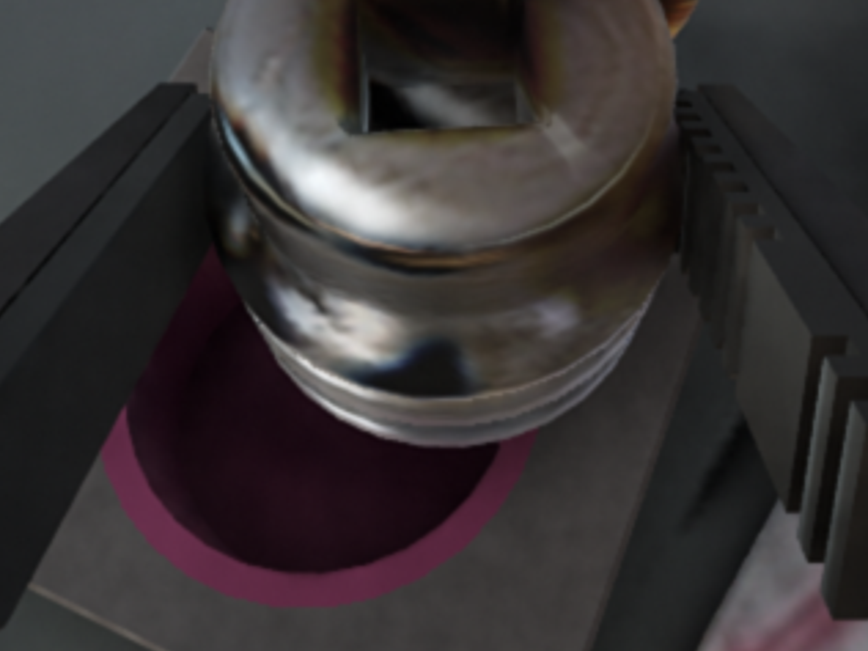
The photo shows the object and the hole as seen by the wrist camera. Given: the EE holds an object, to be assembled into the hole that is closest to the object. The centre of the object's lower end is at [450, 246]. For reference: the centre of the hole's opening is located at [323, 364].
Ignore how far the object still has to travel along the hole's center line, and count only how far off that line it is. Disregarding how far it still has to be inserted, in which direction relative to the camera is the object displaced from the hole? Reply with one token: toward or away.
away
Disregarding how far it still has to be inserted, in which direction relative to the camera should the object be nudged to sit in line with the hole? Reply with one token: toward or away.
toward
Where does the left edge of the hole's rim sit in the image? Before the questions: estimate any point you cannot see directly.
[126, 418]
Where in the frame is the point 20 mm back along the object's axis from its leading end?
[447, 159]
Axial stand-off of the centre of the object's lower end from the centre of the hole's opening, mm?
12.9 mm
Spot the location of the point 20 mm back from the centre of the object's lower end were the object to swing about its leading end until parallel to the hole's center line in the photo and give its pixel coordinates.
[445, 161]
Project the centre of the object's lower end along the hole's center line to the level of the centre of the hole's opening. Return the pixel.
[452, 287]
